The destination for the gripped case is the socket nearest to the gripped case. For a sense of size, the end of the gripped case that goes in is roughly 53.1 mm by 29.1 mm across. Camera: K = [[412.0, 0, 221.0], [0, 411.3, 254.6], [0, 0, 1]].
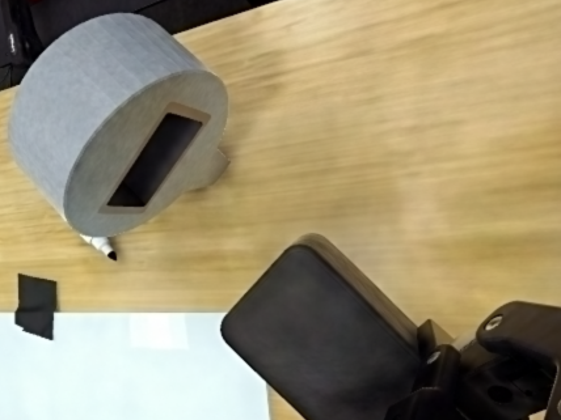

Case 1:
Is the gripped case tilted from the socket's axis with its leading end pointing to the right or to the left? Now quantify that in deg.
Left, 1 deg
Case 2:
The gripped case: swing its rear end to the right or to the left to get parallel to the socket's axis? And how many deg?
Left, 1 deg
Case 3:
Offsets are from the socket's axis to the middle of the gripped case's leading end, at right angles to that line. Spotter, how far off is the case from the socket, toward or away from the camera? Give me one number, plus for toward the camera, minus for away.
+26.8 mm
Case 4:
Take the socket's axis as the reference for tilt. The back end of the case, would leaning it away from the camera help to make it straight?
No
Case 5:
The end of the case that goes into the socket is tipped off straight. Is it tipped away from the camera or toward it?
toward
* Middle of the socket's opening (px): (155,164)
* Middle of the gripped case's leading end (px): (261,275)
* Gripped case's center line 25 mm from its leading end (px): (307,319)
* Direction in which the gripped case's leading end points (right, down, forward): [-0.71, -0.69, 0.16]
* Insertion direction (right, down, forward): [-0.68, -0.70, 0.23]
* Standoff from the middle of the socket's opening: 82.1 mm
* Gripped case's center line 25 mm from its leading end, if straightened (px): (306,320)
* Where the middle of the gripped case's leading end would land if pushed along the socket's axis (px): (132,145)
